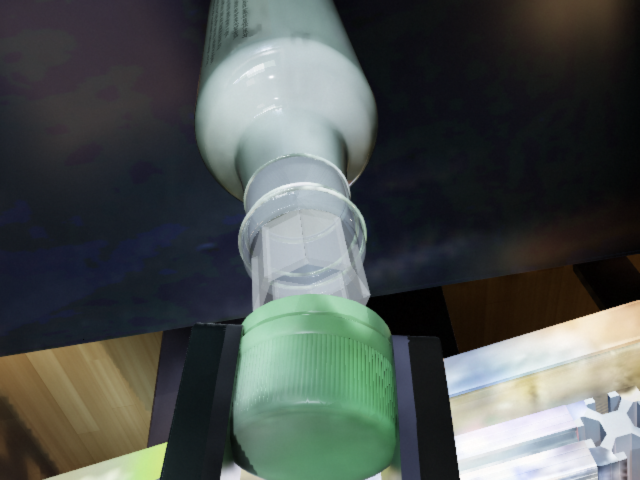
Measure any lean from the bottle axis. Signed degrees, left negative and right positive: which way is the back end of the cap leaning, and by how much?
-8°
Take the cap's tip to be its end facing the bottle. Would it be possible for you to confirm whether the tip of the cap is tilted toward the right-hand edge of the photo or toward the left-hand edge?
It is tilted toward the right-hand edge.
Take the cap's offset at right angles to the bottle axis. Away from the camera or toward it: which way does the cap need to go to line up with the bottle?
away
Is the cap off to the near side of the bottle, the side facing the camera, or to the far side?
near
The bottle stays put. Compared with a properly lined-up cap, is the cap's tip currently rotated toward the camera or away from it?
The tip is rotated 7° toward the camera.
